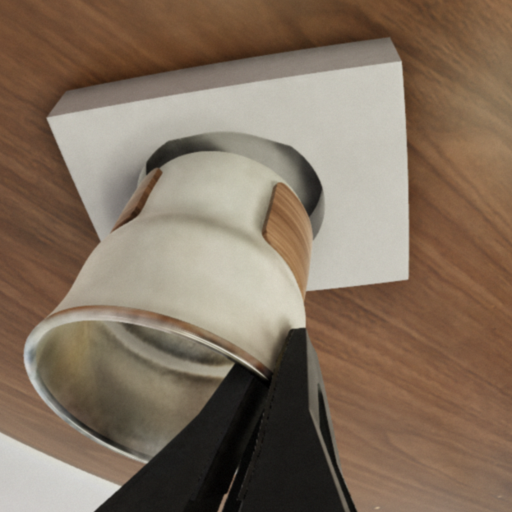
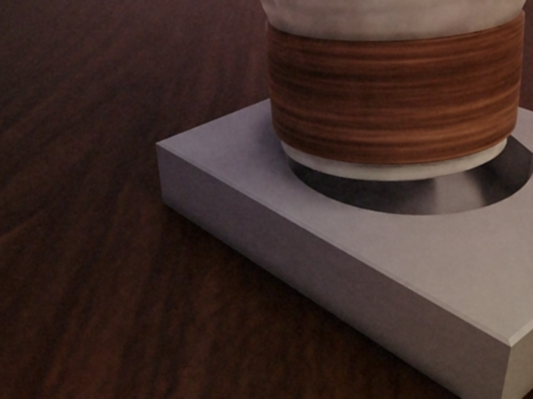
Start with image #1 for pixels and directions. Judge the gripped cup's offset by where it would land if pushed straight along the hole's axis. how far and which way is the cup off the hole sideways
1.6 mm left
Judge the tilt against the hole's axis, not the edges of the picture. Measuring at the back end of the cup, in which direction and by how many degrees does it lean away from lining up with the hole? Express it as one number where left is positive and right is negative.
+7.0°
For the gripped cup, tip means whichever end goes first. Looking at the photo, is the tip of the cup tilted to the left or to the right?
To the right.
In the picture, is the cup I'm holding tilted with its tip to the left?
No
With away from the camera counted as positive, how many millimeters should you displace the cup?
-4.6 mm
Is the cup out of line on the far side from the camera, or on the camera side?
On the far side from the camera, 4.6 mm.
